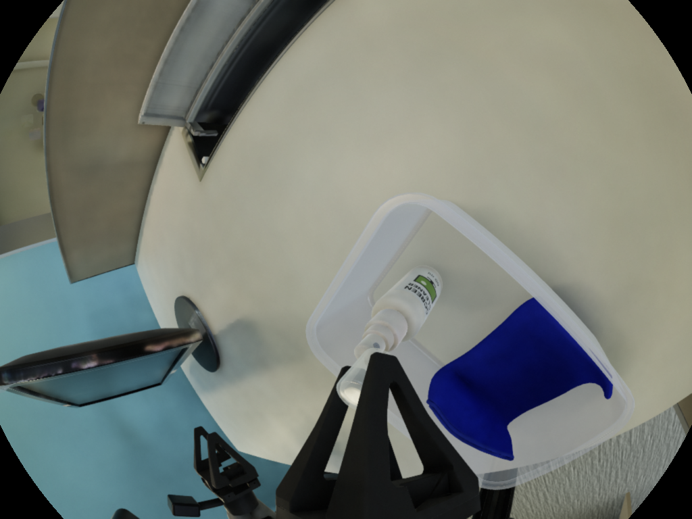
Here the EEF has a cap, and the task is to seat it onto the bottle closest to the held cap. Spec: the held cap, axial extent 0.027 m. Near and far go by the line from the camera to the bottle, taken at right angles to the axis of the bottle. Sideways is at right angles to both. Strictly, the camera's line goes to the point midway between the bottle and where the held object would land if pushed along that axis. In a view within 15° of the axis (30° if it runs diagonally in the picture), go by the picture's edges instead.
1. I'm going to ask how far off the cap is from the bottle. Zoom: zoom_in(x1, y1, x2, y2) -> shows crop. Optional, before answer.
zoom_in(320, 310, 440, 430)
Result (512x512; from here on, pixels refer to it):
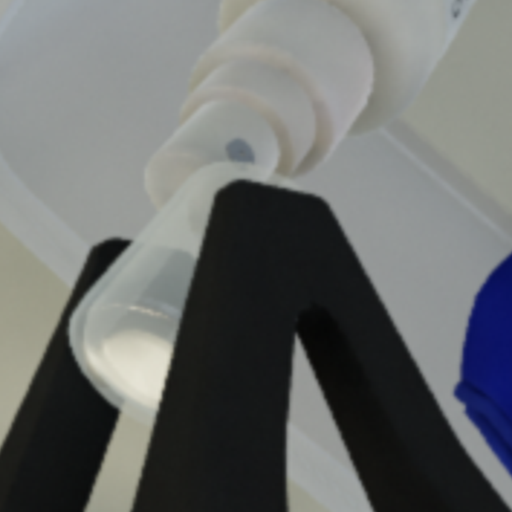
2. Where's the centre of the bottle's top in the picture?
x=187, y=194
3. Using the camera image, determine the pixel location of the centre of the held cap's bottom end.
x=258, y=229
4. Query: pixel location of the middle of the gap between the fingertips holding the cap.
x=204, y=219
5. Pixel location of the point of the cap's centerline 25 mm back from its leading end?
x=156, y=362
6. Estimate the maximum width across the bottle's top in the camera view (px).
103 px
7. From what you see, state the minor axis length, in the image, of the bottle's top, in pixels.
74 px
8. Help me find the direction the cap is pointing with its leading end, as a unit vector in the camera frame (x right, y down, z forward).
[0.53, -0.30, 0.79]
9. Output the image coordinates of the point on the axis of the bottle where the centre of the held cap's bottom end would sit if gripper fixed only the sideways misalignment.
x=178, y=204
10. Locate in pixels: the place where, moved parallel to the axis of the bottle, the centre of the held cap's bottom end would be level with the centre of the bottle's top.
x=266, y=218
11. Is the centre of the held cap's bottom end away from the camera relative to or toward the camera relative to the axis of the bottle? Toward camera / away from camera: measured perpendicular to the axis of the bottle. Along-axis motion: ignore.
Toward
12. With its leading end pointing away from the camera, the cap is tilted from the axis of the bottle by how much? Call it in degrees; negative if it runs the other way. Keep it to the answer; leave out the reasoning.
-3.6
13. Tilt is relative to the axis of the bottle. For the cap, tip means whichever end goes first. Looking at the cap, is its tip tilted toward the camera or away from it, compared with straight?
toward
